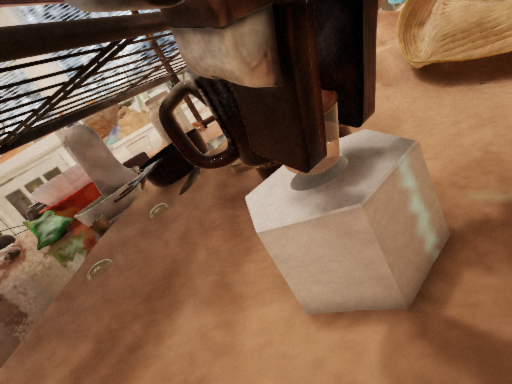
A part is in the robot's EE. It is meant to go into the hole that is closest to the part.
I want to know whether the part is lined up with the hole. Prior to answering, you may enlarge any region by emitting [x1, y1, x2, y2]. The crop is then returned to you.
[260, 120, 370, 230]
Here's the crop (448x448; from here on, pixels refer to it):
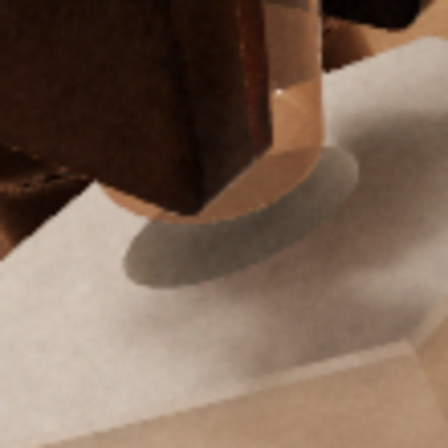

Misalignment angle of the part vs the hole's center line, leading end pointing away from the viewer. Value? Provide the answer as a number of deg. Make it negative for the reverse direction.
18

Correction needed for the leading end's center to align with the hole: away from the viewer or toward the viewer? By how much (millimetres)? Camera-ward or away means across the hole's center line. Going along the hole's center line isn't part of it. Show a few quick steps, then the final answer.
Leading end at (206, 151), hole at (236, 214)
Gap along the axis ≈ 5.8 mm
Pushed straight in, it lands at (237, 214)
Its miss has a component of 0.2 px away from the viewer
Scale that way ≈ 4.75 px/mm
Offset = 0.2 / 4.75 = 0.0 mm
Final answer: 0.0 mm

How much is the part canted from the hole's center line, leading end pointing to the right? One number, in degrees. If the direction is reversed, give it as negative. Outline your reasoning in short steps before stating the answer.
Leading end at (206, 151)
10 mm back along its center line: (188, 40)
If it were straight, that would be at (151, 36)
The difference has a component of 31.5 px to the right
At about 14.03 px/mm, that's 31.5 / 14.03 = 2.2 mm
Its top leans asin(2.2 / 10) = 13° that way, so its leading end points to the left
Final answer: -13

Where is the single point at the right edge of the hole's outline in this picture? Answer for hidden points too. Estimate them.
(358, 156)

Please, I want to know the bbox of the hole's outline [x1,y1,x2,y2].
[123, 146, 358, 288]

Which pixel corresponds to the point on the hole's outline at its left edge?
(120, 269)

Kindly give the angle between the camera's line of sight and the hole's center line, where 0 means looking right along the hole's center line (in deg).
68°

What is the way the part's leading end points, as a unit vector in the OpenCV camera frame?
[0.25, 0.73, 0.64]

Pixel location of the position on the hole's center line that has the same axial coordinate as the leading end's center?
(206, 152)
